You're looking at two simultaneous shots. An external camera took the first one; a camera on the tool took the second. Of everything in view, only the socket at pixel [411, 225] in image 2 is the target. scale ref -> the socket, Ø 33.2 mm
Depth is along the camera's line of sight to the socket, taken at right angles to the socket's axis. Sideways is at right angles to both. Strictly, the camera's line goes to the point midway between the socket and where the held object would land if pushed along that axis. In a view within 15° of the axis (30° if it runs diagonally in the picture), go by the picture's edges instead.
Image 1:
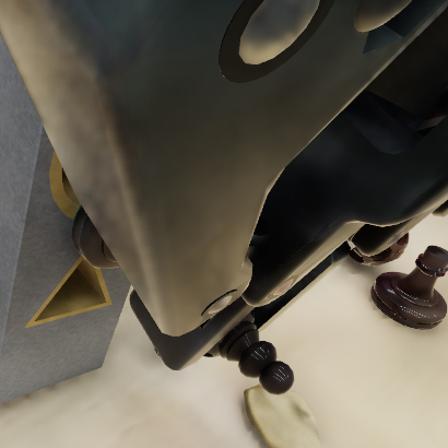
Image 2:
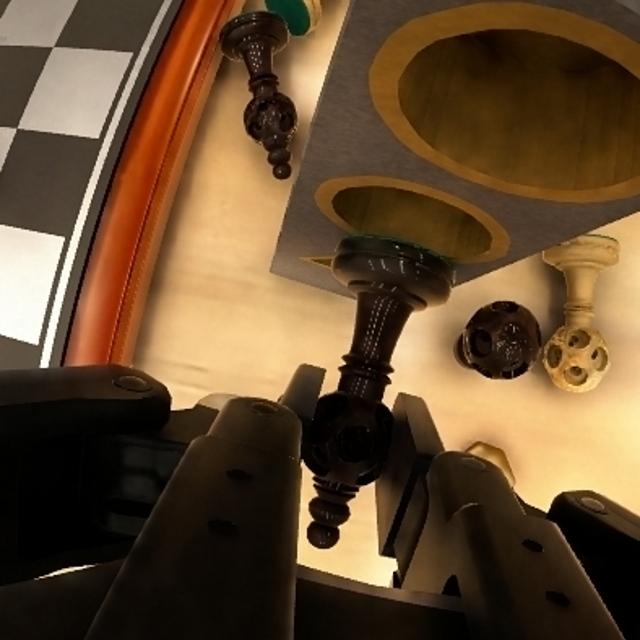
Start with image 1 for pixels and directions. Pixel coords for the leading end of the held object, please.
[111, 215]

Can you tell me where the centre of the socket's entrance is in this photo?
[114, 159]

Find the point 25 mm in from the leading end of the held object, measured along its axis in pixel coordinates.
[163, 268]

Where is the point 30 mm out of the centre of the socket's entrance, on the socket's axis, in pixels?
[185, 220]

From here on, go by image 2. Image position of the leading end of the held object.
[398, 256]

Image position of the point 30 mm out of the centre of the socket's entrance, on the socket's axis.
[371, 372]

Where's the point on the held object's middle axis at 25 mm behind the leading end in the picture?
[368, 362]

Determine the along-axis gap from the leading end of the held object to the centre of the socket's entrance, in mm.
2.0

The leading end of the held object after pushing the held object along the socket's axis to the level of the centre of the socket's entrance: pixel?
[400, 248]

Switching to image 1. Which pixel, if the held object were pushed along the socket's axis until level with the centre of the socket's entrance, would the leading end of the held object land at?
[107, 211]

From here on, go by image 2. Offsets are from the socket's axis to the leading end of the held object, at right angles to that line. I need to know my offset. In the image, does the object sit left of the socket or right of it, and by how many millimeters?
Left of it, 0.9 mm

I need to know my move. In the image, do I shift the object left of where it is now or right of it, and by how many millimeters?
Right of it, 0.9 mm

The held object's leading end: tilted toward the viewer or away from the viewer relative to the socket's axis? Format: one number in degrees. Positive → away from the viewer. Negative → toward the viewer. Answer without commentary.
-1

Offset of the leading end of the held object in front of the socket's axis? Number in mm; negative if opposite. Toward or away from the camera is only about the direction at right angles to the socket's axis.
-17.2
